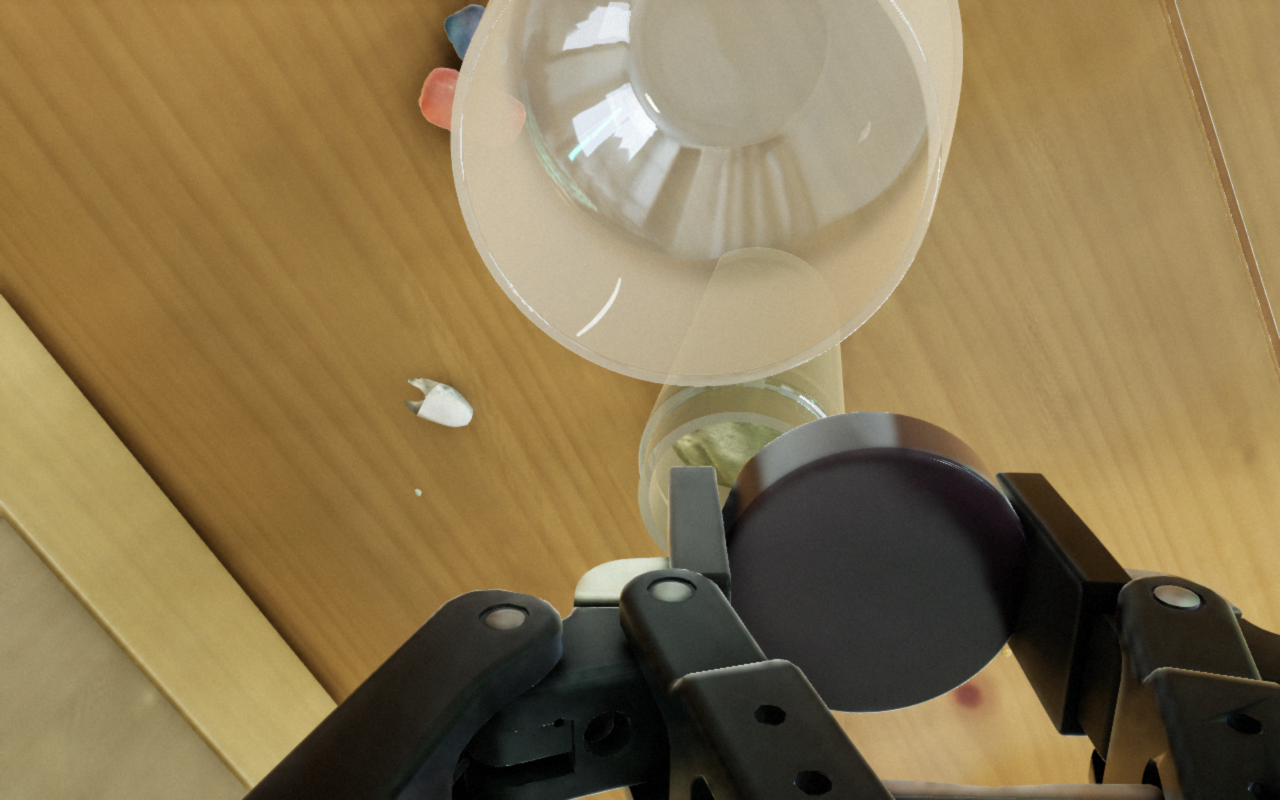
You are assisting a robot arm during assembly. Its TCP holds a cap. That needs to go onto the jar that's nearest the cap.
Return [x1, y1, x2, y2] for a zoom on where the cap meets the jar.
[580, 120, 1240, 780]
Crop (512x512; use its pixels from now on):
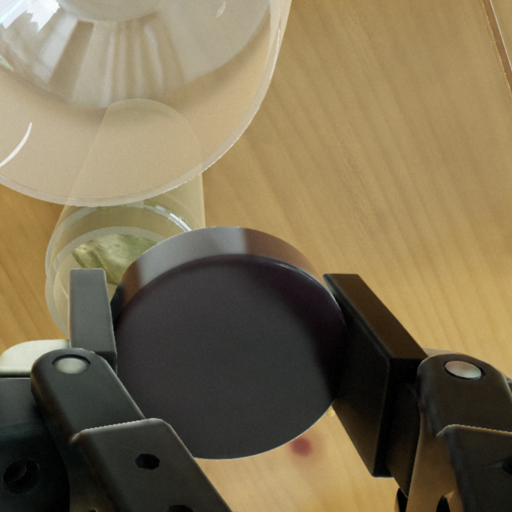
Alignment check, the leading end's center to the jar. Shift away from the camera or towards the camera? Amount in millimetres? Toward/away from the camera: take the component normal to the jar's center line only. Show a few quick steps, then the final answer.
Leading end at [215, 329], jar at [123, 296]
Gap along the axis ≈ 35.9 mm
Pushed straight on, it lands at [208, 239]
Its miss has a component of 59.2 px towards the camera
Scale that way ≈ 3.63 px/mm
Offset = 59.2 / 3.63 = 16.3 mm
Answer: 16.3 mm away
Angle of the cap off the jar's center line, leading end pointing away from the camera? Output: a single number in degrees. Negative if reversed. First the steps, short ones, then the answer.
If it were straight, the cap would be seen about 35° from end-on
It's seen about 33° from end-on
Its rear end leans 35 - 33 = 2° towards the camera, so its leading end points away from the camera
Answer: 2
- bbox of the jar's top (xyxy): [45, 226, 202, 359]
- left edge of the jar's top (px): [44, 293]
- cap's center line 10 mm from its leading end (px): [224, 358]
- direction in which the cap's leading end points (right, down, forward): [0.02, -0.41, 0.91]
